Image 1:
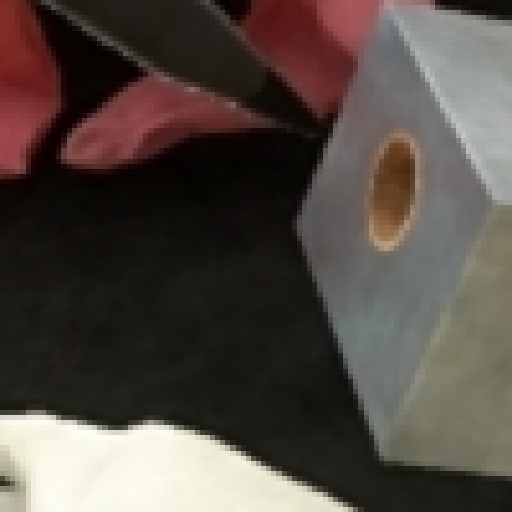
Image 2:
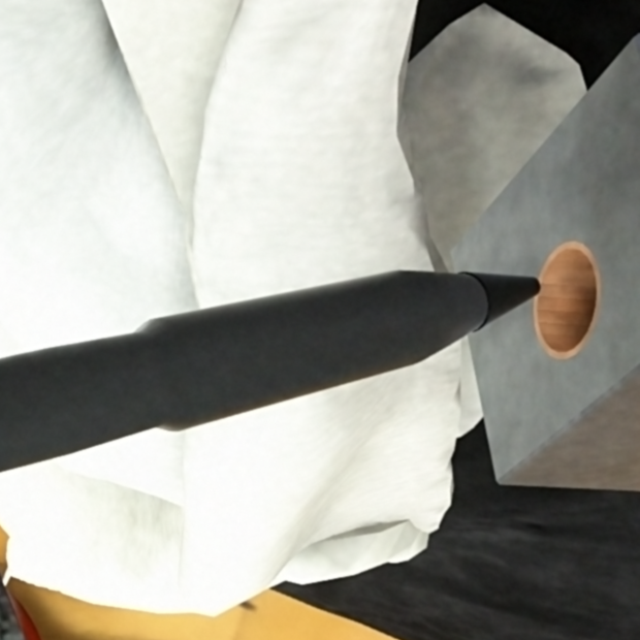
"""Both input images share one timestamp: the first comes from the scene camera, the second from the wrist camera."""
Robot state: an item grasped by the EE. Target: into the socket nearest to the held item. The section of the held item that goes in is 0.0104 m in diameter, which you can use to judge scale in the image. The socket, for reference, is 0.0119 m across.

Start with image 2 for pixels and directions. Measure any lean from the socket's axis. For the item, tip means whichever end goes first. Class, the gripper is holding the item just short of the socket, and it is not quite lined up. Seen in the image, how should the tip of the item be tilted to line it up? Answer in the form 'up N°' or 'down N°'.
down 13°

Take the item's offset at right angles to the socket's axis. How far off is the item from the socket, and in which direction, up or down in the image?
1.3 mm up

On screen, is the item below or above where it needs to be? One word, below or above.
above

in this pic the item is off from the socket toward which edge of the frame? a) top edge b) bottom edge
a

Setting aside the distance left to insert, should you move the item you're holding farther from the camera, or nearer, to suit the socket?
Farther

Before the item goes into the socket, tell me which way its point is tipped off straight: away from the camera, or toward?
Away

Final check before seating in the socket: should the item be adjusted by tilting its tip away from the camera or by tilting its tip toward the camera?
It should be adjusted by tilting its tip 18° toward the camera.
